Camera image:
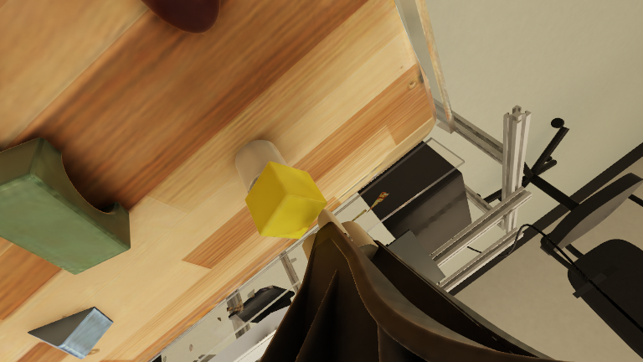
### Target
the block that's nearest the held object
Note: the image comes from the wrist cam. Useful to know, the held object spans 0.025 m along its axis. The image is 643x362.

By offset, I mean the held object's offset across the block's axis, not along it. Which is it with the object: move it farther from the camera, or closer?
Move it closer to the camera, 10 mm.

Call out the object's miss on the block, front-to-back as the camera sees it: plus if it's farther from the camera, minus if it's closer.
+10 mm

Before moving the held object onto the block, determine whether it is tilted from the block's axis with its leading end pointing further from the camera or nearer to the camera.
further

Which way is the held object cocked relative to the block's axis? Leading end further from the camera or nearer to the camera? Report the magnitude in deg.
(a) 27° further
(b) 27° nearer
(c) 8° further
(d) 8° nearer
a

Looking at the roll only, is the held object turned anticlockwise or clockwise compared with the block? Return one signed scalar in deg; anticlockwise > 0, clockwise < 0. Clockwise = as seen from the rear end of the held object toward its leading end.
-2

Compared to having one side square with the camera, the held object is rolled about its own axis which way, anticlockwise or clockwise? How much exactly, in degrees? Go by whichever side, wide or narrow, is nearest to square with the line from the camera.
anticlockwise, 31°

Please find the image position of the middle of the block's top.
x=295, y=219

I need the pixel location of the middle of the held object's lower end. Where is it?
x=330, y=235

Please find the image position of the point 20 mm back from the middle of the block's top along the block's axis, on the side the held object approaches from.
x=311, y=249

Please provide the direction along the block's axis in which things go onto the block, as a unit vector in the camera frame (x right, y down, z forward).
[-0.45, -0.63, 0.63]

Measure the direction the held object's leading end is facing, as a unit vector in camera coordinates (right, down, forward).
[-0.27, -0.30, 0.92]

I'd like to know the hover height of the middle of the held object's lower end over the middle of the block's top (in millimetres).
13 mm

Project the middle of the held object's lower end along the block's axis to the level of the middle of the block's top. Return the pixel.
x=319, y=217

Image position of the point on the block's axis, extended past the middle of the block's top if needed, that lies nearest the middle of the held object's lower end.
x=305, y=238
